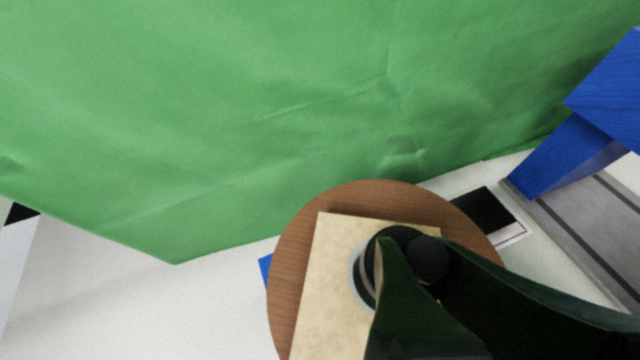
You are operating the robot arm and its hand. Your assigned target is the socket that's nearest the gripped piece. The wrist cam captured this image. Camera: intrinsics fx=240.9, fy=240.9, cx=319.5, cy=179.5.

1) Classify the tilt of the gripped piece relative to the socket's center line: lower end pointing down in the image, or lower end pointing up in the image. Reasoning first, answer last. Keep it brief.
Lower end at [395, 268]
30 mm back along its center line: [415, 261]
If it were straight, that would be at [407, 253]
The difference has a component of 8.0 px down in the image
At about 2.24 px/mm, that's 8.0 / 2.24 = 3.6 mm
Its rear end leans asin(3.6 / 30) = 7° that way, so its lower end points up in the image
Answer: up
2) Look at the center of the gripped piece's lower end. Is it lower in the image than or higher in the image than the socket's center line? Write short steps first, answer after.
Lower end at [395, 268], socket at [389, 274]
Gap along the axis ≈ 6.6 mm
Pushed straight in, it lands at [393, 270]
Its miss has a component of 3.6 px up in the image
Scale that way ≈ 1.79 px/mm
Offset = 3.6 / 1.79 = 2.0 mm
Answer: higher
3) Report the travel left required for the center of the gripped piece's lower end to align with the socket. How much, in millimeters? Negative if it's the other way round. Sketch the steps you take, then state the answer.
Lower end at [395, 268], socket at [389, 274]
Gap along the axis ≈ 6.6 mm
Pushed straight in, it lands at [393, 270]
Its miss has a component of 4.7 px right
Scale that way ≈ 1.72 px/mm
Offset = 4.7 / 1.72 = 2.7 mm
Answer: 2.7
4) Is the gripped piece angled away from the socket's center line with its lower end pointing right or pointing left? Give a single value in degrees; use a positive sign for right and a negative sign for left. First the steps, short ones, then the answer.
Lower end at [395, 268]
30 mm back along its center line: [415, 261]
If it were straight, that would be at [407, 253]
The difference has a component of 6.6 px right
At about 2.21 px/mm, that's 6.6 / 2.21 = 3.0 mm
Its rear end leans asin(3.0 / 30) = 6° that way, so its lower end points left
Answer: -6
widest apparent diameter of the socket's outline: 82 px
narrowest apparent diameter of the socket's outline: 71 px
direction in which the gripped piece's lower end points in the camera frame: [-0.02, 0.44, 0.90]
